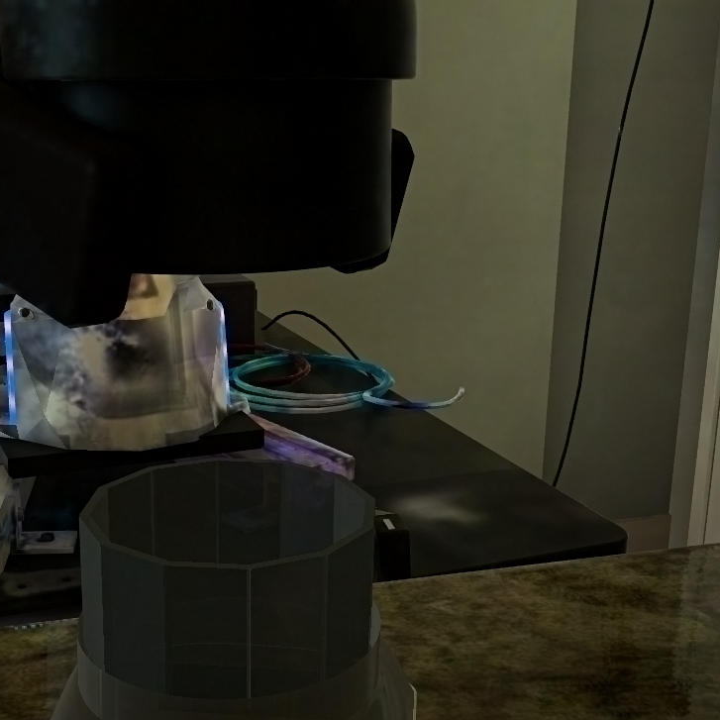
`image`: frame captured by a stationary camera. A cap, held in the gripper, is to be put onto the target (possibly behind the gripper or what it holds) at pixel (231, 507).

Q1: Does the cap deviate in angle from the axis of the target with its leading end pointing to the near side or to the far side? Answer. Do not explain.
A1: Near side
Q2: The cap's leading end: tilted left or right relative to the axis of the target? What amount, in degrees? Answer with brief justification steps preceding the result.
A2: Leading end at (218, 250)
30 mm back along its center line: (210, 19)
If it were straight, that would be at (217, 19)
The difference has a component of 7.0 px left
At about 7.82 px/mm, that's 7.0 / 7.82 = 0.9 mm
Its tail end leans asin(0.9 / 30) = 2° that way, so its leading end points right
Answer: Right, 2°
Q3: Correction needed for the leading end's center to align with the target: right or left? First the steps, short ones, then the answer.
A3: Leading end at (218, 250), target at (231, 507)
Gap along the axis ≈ 35.1 mm
Pushed straight on, it lands at (219, 493)
Its miss has a component of 11.5 px left
Scale that way ≈ 7.13 px/mm
Offset = 11.5 / 7.13 = 1.6 mm
Answer: Right
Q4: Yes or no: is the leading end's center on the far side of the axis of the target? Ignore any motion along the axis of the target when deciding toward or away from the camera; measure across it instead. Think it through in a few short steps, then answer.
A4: Leading end at (218, 250), target at (231, 507)
Gap along the axis ≈ 35.1 mm
Pushed straight on, it lands at (219, 493)
Its miss has a component of 14.3 px to the far side
Scale that way ≈ 2.63 px/mm
Offset = 14.3 / 2.63 = 5.4 mm
Answer: Yes
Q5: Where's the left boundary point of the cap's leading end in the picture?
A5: (41, 253)
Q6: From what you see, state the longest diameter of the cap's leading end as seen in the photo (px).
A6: 350 px
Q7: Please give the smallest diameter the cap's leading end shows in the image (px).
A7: 45 px
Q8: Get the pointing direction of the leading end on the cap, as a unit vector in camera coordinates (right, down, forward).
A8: [0.00, 0.97, 0.23]
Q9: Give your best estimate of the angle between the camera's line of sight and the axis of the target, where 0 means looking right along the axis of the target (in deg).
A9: 68°
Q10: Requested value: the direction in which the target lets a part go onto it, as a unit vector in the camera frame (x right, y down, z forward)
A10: [-0.03, 0.96, 0.28]
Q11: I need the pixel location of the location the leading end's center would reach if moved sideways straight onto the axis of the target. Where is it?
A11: (230, 257)
